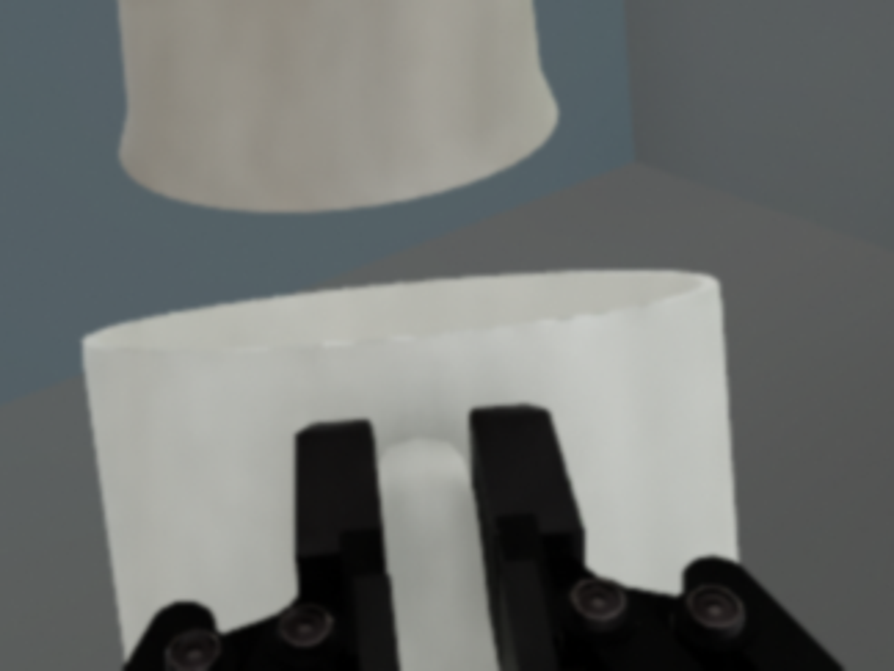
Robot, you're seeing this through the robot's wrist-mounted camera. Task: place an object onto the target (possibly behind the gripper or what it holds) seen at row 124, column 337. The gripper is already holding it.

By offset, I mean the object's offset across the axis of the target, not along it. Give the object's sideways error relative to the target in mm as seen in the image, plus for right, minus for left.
+6.1 mm
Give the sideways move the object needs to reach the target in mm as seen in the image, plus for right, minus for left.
-6.1 mm
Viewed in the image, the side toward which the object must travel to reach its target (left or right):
Left
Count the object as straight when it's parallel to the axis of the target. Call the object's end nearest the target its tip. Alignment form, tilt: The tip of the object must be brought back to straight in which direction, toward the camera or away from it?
The tip must be brought back 21° toward the camera.
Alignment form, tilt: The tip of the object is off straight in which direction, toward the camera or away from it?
The tip is off straight by 21° away from the camera.
